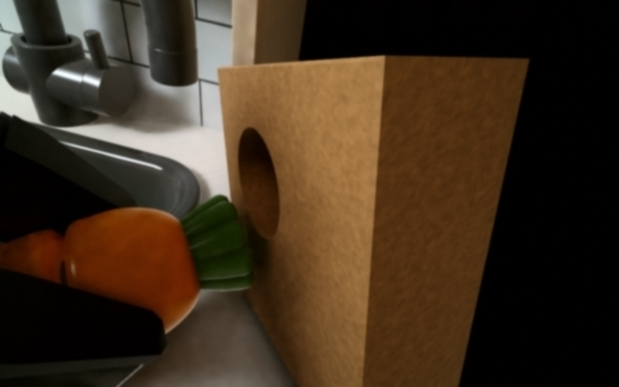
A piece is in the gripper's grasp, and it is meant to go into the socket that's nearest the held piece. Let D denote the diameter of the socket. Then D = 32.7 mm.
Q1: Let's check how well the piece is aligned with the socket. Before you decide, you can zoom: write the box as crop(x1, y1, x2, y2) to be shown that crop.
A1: crop(30, 47, 370, 387)
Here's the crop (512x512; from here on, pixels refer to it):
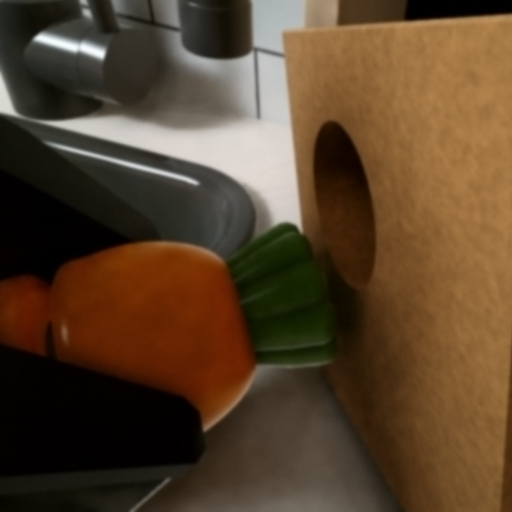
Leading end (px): (326, 285)
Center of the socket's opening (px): (340, 206)
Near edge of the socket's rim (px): (370, 192)
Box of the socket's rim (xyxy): [313, 121, 375, 289]
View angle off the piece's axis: 77°
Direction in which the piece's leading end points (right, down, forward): [0.87, -0.26, 0.43]
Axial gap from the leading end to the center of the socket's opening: 2.0 mm
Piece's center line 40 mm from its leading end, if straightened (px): (113, 339)
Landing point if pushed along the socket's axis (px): (335, 283)

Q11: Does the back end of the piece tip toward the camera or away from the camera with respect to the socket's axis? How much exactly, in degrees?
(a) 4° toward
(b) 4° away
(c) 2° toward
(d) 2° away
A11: d

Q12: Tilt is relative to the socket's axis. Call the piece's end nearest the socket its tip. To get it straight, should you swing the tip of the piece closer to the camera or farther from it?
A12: farther

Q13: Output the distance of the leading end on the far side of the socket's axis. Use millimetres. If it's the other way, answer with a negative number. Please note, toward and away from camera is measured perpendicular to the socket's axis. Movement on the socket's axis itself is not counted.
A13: 14.6
